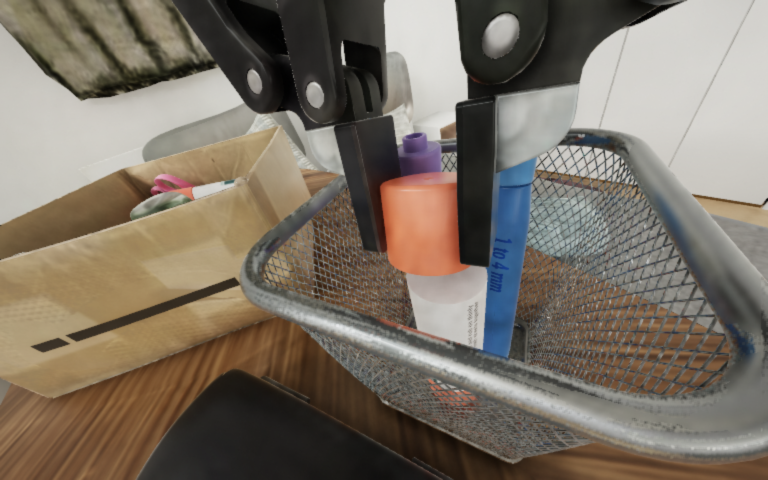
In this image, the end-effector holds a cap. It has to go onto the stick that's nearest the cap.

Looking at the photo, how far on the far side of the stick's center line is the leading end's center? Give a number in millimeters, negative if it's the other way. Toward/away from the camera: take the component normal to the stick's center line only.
1

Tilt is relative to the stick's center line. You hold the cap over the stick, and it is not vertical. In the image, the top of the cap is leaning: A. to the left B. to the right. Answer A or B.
B

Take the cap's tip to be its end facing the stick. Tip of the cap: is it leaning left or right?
Left.

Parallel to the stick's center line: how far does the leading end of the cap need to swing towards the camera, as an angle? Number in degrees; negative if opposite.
-15.3

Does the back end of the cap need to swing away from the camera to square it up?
No

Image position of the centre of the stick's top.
x=444, y=272

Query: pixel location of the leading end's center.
x=430, y=254

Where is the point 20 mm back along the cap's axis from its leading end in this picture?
x=428, y=193

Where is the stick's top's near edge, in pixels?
x=449, y=304

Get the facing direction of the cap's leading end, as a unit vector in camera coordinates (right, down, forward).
[0.10, 0.92, 0.37]

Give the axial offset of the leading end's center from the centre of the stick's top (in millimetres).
7 mm

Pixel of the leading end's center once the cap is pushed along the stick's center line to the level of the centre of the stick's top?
x=432, y=270

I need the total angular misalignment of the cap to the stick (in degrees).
15.9°
